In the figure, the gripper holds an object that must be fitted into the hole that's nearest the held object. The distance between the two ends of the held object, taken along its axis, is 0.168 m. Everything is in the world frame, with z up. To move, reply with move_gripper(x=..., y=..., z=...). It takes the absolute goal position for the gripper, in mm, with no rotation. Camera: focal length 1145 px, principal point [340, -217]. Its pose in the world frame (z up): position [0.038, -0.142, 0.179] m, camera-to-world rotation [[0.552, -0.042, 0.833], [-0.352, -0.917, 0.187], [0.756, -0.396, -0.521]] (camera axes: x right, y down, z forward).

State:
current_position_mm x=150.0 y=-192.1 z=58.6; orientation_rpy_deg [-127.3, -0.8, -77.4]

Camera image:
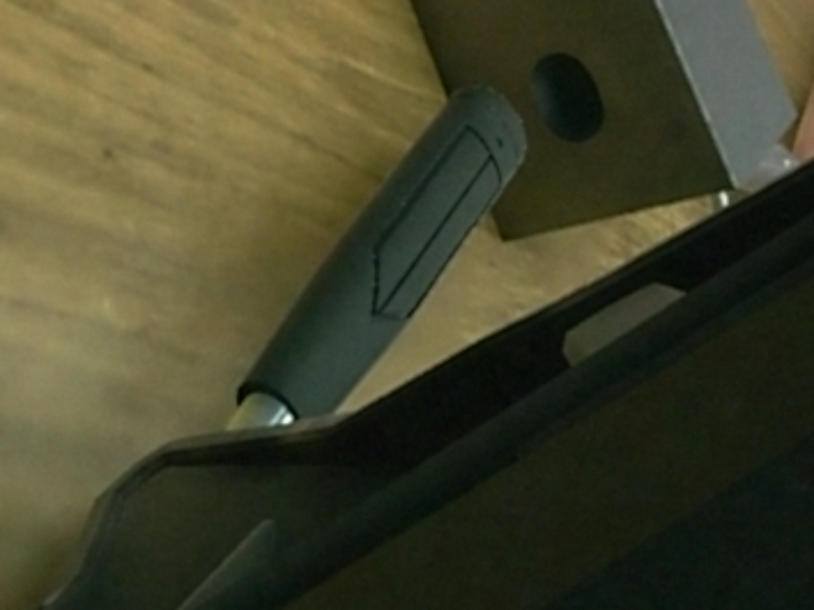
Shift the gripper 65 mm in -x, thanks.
move_gripper(x=85.0, y=-192.1, z=58.6)
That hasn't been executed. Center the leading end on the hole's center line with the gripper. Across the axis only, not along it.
move_gripper(x=150.0, y=-194.8, z=64.8)
